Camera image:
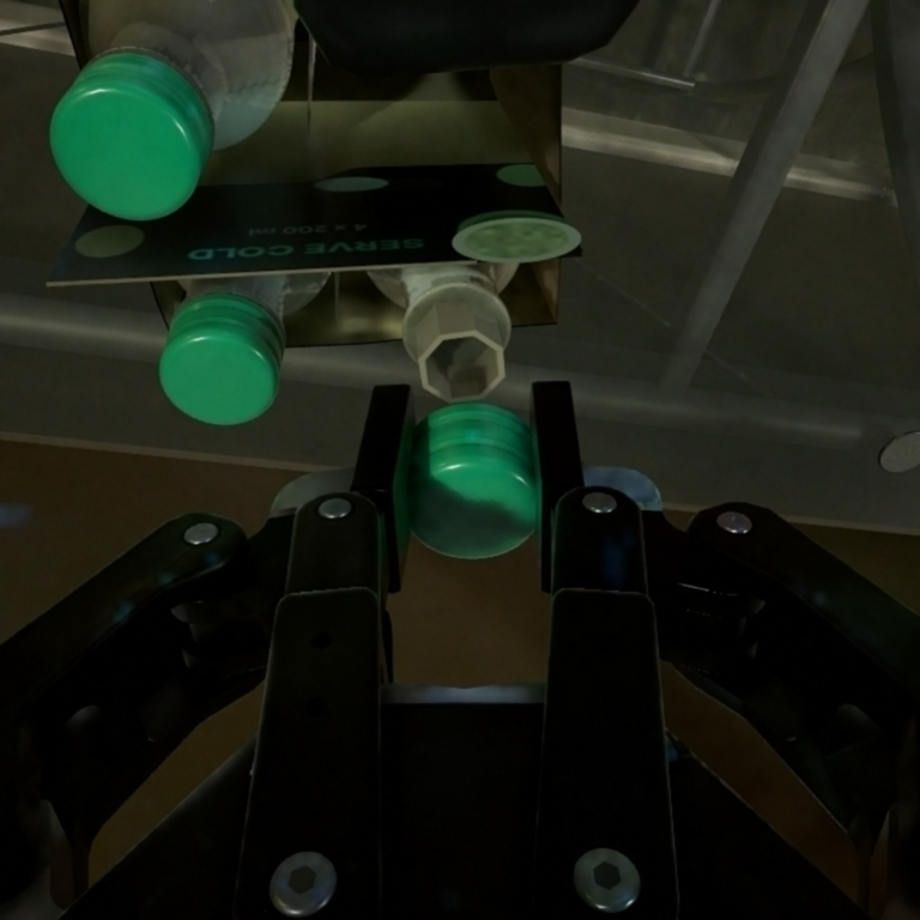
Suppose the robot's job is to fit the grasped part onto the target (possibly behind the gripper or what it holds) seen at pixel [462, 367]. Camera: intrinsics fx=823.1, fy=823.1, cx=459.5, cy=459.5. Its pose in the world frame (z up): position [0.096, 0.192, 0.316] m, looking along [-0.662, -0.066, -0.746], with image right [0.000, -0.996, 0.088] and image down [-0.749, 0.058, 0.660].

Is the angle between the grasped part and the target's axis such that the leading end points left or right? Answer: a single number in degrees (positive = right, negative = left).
6

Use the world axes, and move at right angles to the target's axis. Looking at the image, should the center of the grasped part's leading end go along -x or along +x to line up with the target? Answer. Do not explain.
-x
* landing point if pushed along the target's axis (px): [457, 357]

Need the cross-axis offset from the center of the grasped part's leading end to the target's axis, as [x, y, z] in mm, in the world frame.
[-3.0, -1.1, 0.0]

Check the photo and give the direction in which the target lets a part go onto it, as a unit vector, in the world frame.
[0.00, 0.00, -1.00]
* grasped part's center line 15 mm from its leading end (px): [471, 508]
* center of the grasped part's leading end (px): [472, 454]

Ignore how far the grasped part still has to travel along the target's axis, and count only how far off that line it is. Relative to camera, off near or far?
Near

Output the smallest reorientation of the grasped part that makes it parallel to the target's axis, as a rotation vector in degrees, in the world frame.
[6, 0, 0]
